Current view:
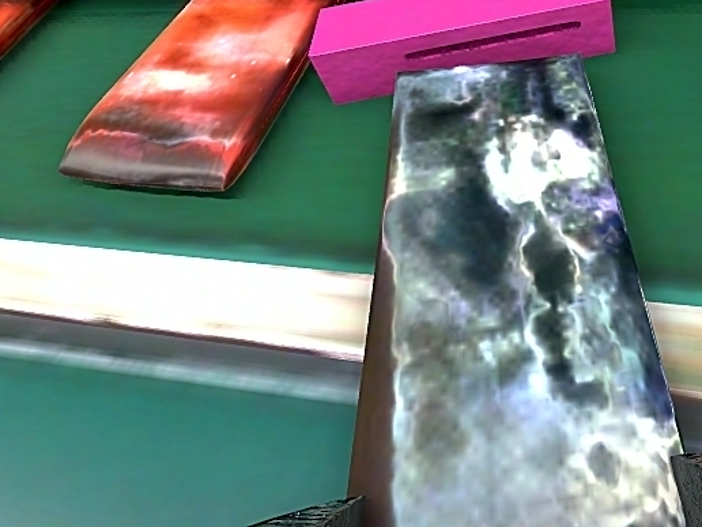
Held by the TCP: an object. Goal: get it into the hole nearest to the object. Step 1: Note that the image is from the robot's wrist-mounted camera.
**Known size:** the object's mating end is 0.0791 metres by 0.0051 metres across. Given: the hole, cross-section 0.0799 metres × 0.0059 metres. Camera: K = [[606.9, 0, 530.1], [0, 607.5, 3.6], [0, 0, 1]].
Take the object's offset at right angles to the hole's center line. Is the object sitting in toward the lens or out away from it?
out
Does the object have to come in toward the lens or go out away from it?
in
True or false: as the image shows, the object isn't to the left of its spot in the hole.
False
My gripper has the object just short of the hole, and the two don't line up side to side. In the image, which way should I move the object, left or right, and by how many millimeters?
Right, 1.9 mm
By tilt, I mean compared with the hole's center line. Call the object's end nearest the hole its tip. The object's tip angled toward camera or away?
away
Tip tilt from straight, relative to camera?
3.0° away from the camera.
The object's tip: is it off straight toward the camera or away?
Away, by 3.0°.
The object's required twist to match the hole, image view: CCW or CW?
CCW
